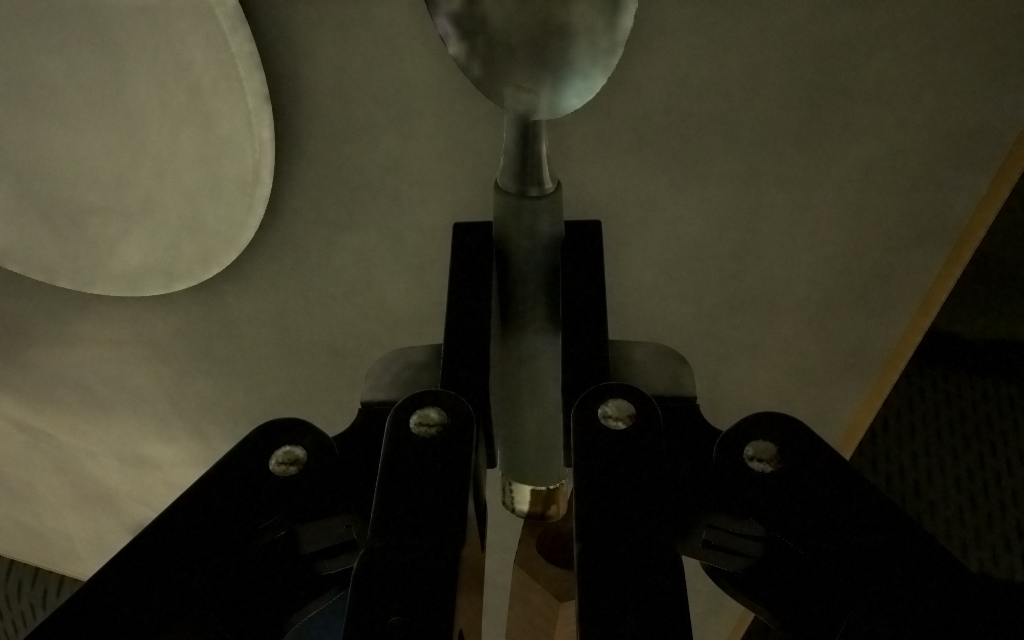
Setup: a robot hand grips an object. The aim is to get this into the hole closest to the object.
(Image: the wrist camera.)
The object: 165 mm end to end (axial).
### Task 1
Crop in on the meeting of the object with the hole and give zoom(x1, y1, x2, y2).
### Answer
zoom(310, 280, 670, 640)
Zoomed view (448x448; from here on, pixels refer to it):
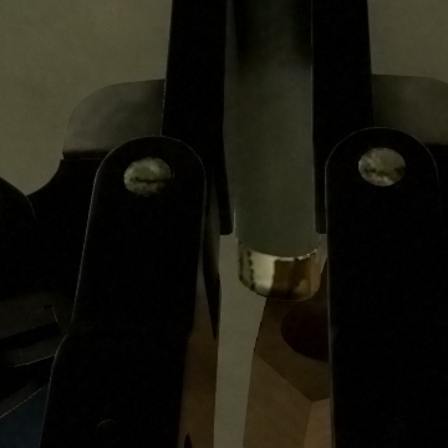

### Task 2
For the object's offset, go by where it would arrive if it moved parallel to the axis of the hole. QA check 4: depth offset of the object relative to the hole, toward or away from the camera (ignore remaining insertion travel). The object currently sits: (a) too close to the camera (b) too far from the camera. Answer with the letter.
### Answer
b

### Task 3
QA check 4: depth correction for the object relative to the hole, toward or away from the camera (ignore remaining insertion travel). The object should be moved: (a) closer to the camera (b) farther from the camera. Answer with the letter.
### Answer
a
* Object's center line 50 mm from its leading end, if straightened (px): (301, 109)

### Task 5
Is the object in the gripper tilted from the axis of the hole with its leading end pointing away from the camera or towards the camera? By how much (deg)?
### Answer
Away, 3°

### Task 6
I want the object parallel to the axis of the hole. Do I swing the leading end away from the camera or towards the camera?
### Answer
Towards
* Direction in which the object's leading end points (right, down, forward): [0.03, 0.67, 0.74]
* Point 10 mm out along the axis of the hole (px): (331, 305)

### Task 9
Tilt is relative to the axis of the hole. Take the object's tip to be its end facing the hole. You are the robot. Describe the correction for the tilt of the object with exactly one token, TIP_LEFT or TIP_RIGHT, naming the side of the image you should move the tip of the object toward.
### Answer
TIP_LEFT
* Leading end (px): (278, 280)
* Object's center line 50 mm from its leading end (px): (275, 118)
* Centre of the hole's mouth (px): (325, 334)
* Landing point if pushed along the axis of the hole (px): (278, 283)
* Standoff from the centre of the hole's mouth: 0.9 mm
